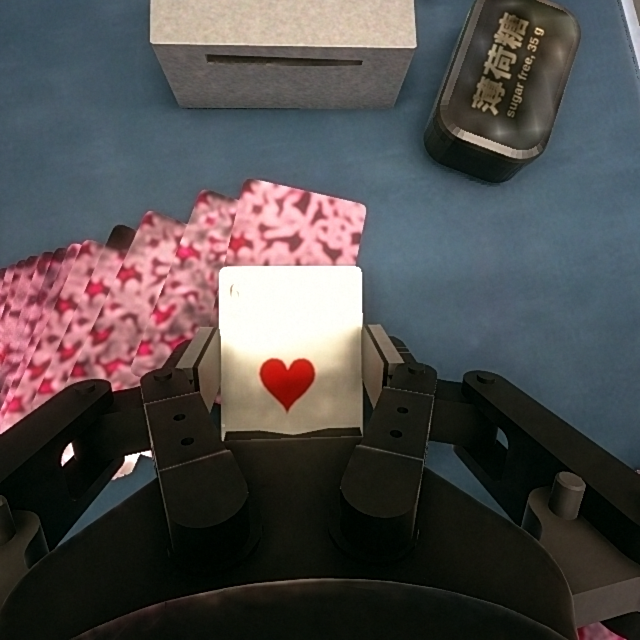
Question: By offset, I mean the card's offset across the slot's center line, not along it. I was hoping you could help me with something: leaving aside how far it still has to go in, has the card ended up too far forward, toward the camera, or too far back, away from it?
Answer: back
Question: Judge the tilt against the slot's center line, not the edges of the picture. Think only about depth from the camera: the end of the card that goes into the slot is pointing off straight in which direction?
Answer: Toward the camera
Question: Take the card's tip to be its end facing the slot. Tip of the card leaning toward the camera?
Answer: Yes
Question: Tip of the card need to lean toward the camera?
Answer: No
